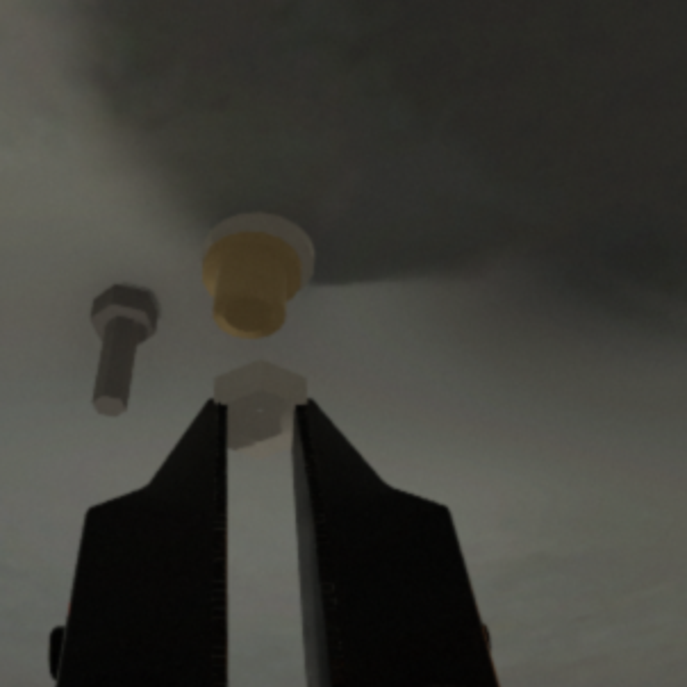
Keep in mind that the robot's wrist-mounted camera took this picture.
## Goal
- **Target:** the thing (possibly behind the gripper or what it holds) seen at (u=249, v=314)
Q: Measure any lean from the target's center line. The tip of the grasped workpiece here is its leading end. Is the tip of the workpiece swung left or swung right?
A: It's swung left.

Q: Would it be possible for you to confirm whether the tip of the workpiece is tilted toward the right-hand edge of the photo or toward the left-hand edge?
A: It is tilted toward the left-hand edge.

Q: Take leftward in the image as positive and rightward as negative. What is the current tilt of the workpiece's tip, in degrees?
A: 3°

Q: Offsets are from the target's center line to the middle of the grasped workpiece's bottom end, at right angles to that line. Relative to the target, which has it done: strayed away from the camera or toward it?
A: toward

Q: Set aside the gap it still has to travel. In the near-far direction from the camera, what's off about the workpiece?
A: It's too near the camera.

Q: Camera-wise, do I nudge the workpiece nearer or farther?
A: farther

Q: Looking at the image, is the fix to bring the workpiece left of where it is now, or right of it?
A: The fix is to bring it left.

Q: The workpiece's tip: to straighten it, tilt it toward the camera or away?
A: Toward, by 4°.
